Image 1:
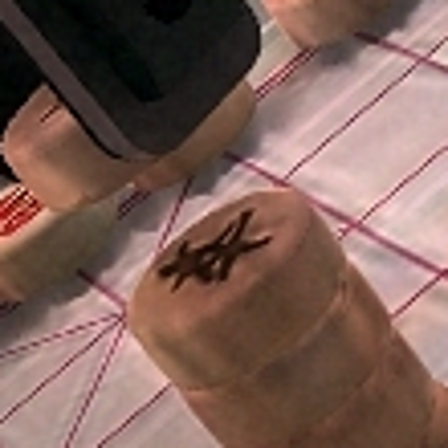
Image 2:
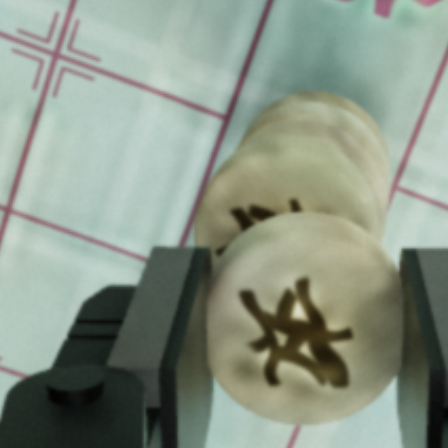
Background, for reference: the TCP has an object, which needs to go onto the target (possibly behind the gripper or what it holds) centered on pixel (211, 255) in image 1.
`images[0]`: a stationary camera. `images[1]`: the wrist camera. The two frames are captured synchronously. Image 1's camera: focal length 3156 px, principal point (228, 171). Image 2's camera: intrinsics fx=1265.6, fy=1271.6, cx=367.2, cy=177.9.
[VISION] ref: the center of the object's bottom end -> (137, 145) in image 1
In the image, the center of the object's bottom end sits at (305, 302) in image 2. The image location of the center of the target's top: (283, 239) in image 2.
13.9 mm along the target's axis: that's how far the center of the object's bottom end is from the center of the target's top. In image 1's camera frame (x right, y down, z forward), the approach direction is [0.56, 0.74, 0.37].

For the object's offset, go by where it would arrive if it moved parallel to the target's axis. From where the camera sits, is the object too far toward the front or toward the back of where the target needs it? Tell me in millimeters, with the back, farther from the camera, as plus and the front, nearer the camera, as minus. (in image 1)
+5.5 mm
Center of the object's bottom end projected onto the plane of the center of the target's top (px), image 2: (315, 264)

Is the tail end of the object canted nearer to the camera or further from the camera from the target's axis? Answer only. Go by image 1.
Further
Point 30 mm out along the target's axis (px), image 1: (56, 55)

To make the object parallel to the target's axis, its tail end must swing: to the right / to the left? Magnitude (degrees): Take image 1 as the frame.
1.5° right
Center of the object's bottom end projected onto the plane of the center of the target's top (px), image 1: (206, 236)
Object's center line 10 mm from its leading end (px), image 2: (305, 335)
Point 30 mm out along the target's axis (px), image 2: (252, 326)
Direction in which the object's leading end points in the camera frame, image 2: [-0.04, -0.30, 0.95]
